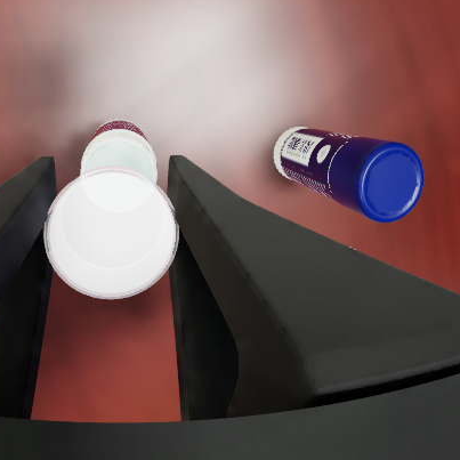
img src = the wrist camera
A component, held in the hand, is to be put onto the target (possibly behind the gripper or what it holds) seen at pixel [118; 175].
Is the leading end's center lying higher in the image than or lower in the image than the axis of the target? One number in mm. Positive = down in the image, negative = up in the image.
5
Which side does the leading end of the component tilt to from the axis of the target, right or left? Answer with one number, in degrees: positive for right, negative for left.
-0.4
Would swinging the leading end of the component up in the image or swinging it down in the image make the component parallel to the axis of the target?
Up
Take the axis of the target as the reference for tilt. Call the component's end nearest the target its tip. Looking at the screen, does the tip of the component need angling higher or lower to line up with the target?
Higher
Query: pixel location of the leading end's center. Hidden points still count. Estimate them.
(112, 219)
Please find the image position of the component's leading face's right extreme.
(166, 218)
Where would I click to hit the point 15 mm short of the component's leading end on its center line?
(111, 228)
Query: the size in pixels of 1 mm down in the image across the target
3.4
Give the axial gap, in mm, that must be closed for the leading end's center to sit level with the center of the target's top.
Hard to tell when looking along the axis: probably 23 to 39 mm. A side view would help.
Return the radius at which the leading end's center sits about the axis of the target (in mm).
5
